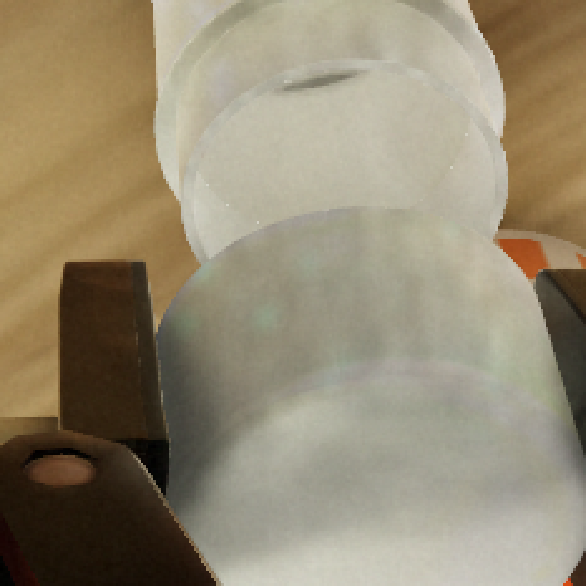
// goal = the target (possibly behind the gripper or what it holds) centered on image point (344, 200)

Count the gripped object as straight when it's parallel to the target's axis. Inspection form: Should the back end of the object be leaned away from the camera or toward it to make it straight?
The back end should be leaned 4° toward the camera.
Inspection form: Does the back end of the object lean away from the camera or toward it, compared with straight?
The back end leans 4° away from the camera.
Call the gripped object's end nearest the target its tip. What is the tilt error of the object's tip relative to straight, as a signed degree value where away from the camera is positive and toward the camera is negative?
-4°
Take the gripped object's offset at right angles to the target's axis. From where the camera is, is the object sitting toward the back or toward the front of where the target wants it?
back
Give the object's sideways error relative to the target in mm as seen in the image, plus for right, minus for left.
-3 mm
